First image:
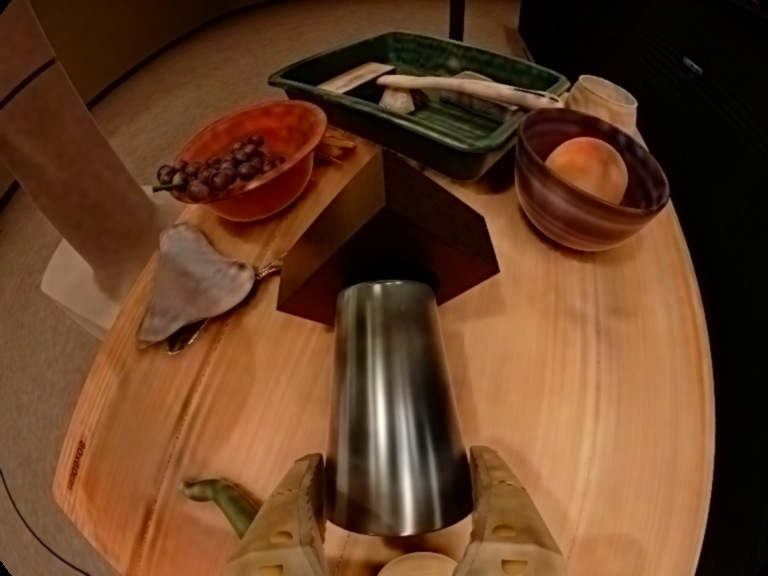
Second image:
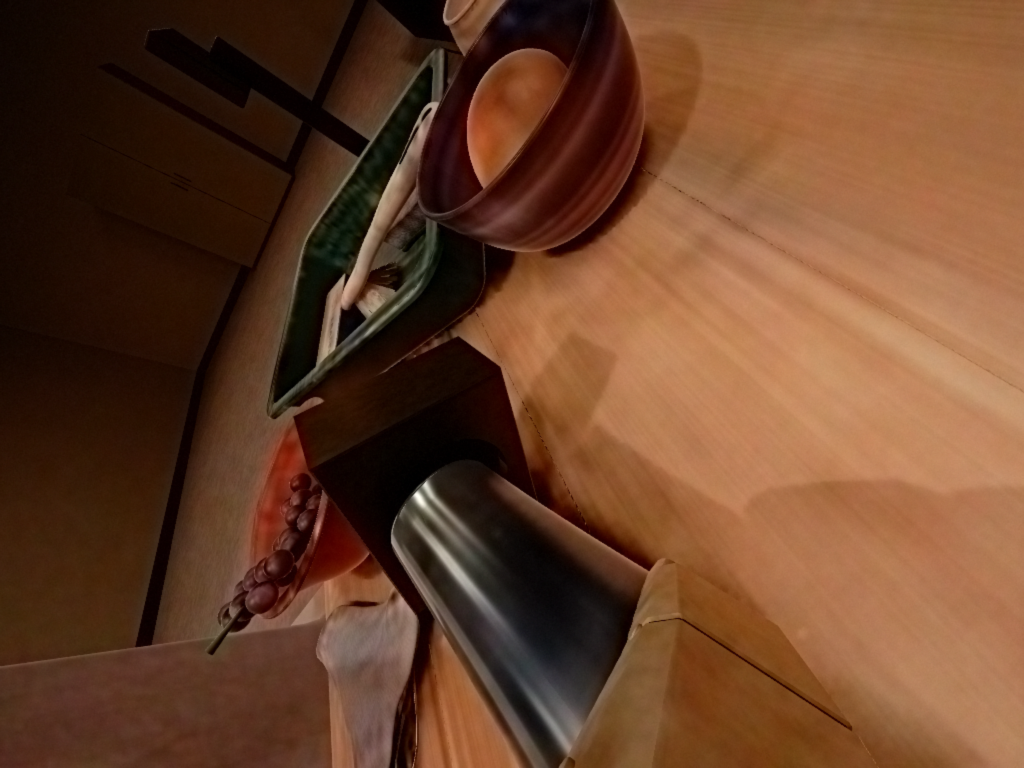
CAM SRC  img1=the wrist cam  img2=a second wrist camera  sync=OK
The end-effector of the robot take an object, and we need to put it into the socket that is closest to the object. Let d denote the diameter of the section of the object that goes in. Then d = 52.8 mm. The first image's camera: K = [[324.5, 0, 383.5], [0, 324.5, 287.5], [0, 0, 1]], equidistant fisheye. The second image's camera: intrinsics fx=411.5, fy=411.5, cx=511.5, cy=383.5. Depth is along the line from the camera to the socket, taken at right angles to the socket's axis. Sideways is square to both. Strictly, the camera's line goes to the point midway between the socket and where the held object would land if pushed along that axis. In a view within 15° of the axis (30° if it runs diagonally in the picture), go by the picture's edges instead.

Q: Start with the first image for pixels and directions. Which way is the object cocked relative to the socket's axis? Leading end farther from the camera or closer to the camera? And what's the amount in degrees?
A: 15 degrees closer
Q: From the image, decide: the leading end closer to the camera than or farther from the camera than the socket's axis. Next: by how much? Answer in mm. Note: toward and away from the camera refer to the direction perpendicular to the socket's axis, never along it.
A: 10 mm closer
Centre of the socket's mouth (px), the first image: [390, 289]
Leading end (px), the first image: [385, 292]
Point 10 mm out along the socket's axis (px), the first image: [391, 306]
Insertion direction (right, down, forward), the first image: [-0.04, -0.85, 0.52]
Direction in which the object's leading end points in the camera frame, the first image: [-0.05, -0.96, 0.27]
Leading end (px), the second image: [440, 505]
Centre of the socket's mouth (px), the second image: [455, 492]
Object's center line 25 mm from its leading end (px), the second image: [479, 547]
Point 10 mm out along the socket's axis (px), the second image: [465, 506]
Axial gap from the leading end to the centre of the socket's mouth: 7 mm
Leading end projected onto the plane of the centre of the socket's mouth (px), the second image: [433, 495]
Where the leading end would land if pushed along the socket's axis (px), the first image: [384, 280]
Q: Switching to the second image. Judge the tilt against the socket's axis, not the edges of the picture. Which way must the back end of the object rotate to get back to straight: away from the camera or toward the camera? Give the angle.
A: Toward the camera, 13°
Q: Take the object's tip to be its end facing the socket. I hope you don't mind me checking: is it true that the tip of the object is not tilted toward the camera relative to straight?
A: No
